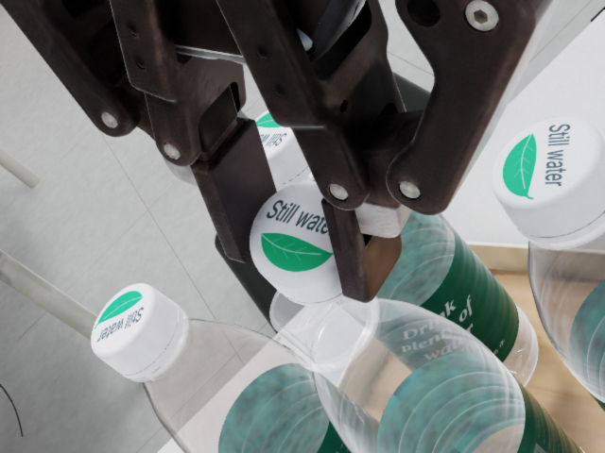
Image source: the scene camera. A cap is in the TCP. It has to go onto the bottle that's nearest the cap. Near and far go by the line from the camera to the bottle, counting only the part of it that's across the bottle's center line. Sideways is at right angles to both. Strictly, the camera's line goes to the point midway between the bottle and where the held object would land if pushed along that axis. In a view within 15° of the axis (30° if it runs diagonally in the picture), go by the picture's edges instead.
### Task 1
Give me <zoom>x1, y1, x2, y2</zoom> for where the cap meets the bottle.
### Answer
<zoom>190, 110, 450, 370</zoom>
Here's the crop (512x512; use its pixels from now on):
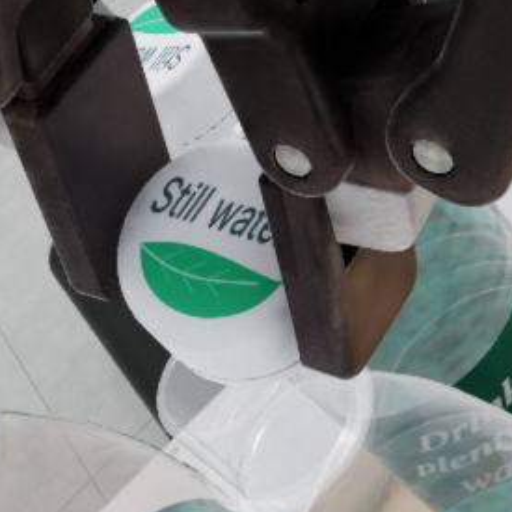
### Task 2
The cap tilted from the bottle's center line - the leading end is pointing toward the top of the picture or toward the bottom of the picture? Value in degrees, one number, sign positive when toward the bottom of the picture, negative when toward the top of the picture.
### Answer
0
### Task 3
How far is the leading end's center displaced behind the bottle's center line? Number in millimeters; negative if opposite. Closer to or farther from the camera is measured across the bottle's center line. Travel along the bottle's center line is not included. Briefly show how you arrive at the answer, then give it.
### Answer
Leading end at (257, 279), bottle at (222, 369)
Gap along the axis ≈ 11.0 mm
Pushed straight on, it lands at (299, 320)
Its miss has a component of 23.1 px toward the viewer
Scale that way ≈ 4.22 px/mm
Offset = 23.1 / 4.22 = 5.5 mm
Final answer: -5.5
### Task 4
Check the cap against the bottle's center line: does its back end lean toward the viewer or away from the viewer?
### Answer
toward
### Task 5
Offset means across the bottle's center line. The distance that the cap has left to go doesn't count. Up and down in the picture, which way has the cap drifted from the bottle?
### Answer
Up
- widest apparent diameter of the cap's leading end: 223 px
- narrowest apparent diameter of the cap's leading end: 193 px
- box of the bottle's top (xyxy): [155, 299, 292, 442]
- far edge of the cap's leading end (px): (187, 217)
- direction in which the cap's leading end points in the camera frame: [0.37, 0.37, 0.85]
